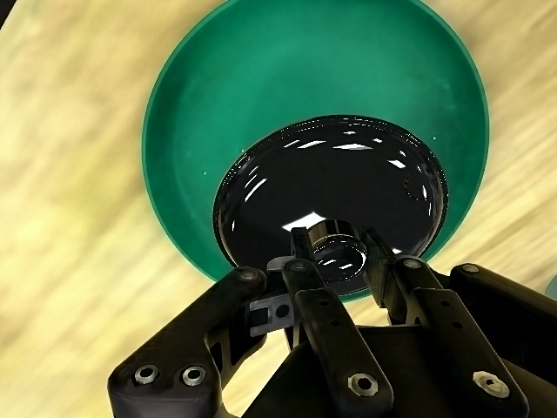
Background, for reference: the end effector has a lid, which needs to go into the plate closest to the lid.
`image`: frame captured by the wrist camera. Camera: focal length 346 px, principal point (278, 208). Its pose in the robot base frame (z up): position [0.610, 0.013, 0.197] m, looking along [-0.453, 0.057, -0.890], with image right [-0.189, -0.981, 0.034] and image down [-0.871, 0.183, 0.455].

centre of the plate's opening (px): (316, 177)
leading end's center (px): (328, 224)
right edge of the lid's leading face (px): (447, 191)
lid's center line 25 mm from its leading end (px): (336, 258)
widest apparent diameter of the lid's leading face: 237 px
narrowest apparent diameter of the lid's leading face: 178 px
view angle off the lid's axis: 42°
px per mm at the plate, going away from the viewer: 1.7
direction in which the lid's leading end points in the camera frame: [-0.03, -0.62, 0.78]
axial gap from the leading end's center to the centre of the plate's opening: 15.9 mm
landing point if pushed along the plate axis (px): (324, 210)
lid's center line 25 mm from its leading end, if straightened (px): (337, 250)
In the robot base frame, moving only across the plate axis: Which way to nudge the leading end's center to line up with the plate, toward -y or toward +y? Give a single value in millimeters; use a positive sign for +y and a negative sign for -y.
1.6
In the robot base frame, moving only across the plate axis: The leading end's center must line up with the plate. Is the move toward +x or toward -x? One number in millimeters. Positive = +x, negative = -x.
20.5
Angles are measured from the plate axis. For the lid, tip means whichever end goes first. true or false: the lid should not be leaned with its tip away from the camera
false
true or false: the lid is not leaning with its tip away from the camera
true
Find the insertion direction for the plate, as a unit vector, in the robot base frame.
[0.00, 0.00, -1.00]
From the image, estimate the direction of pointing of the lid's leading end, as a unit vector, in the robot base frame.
[0.20, -0.04, -0.98]
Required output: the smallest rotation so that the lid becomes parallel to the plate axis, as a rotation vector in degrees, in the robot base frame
[2, 11, 0]
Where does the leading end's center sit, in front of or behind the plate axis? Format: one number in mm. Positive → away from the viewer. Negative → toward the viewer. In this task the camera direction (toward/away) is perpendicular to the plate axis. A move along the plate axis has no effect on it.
20.5
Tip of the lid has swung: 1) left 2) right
2
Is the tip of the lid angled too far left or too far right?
Too far right
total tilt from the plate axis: 12°
